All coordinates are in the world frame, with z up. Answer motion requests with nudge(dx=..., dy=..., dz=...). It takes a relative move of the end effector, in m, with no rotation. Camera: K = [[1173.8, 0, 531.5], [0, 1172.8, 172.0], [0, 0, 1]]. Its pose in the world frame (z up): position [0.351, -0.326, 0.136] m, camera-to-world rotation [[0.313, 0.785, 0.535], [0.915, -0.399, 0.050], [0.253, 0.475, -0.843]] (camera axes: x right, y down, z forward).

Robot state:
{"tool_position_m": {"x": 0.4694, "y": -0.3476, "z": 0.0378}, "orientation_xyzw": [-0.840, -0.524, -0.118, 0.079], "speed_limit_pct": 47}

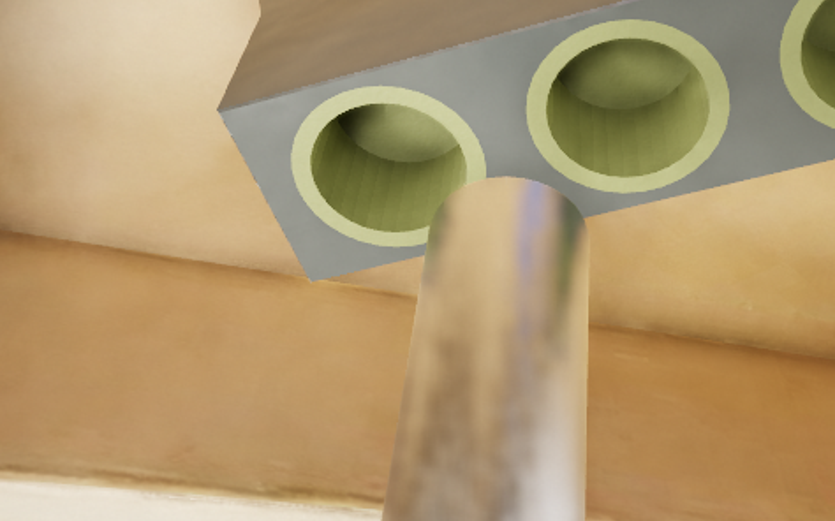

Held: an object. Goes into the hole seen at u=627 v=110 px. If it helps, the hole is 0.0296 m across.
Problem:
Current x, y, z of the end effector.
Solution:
{"x": 0.4694, "y": -0.3476, "z": 0.0378}
